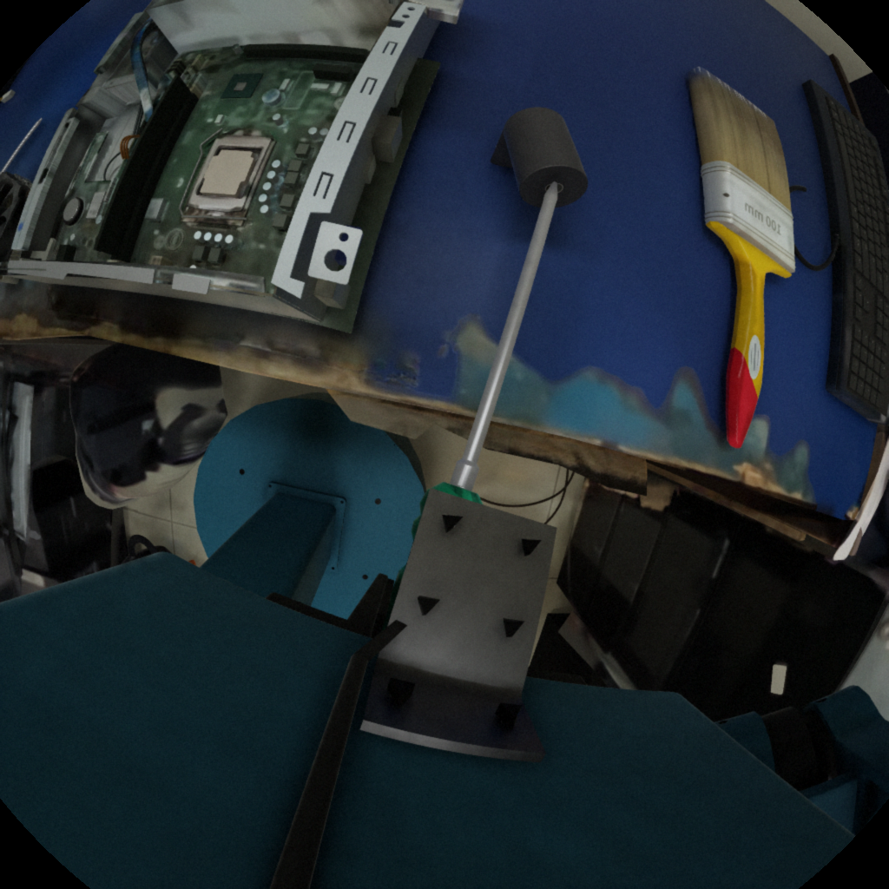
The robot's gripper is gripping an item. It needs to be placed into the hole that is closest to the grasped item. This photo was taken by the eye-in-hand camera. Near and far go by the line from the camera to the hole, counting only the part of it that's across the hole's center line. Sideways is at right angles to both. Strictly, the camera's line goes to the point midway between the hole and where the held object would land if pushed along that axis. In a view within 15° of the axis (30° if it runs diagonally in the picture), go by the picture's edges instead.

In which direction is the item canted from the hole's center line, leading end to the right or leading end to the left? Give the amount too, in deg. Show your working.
Leading end at (555, 182)
50 mm back along its center line: (531, 258)
If it were straight, that would be at (578, 267)
The difference has a component of 42.4 px to the left
At about 2.26 px/mm, that's 42.4 / 2.26 = 18.8 mm
Its back end leans asin(18.8 / 50) = 22° that way, so its leading end points to the right
Final answer: 22 deg right

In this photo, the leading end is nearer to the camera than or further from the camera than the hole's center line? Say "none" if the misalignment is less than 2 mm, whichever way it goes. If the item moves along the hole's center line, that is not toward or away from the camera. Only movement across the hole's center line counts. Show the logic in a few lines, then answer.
Leading end at (555, 182), hole at (554, 188)
Gap along the axis ≈ 2.5 mm
Pushed straight in, it lands at (553, 178)
Its miss has a component of 9.3 px nearer to the camera
Scale that way ≈ 1.2 px/mm
Offset = 9.3 / 1.2 = 7.8 mm
Final answer: Nearer

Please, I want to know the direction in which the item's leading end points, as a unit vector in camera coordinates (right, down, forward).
[0.32, -0.94, 0.06]

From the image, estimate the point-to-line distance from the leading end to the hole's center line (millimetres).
7.8
